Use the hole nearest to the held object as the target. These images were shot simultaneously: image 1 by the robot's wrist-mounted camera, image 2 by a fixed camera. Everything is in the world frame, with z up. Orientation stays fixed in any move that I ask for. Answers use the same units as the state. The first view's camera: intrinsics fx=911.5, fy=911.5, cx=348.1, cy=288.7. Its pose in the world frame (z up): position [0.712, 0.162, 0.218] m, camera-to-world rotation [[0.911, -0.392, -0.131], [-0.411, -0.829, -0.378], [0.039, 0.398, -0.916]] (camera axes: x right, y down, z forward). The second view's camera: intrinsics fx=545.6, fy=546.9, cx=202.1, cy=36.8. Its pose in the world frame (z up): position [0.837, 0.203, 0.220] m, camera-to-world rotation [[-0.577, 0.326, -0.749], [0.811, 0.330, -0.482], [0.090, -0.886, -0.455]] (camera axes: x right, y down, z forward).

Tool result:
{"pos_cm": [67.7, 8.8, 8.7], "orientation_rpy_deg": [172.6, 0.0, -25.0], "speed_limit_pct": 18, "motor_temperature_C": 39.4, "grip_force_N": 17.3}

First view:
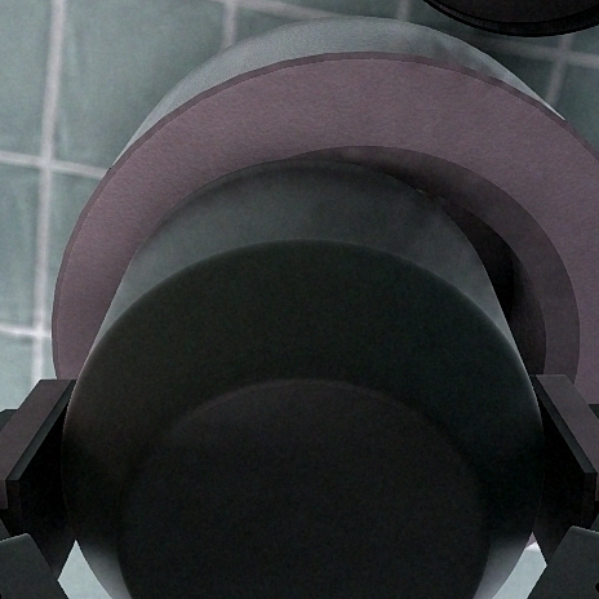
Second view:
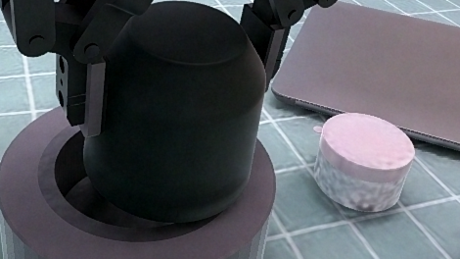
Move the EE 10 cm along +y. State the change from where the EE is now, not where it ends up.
[0.0, 10.0, 0.0]
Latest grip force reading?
17.3 N
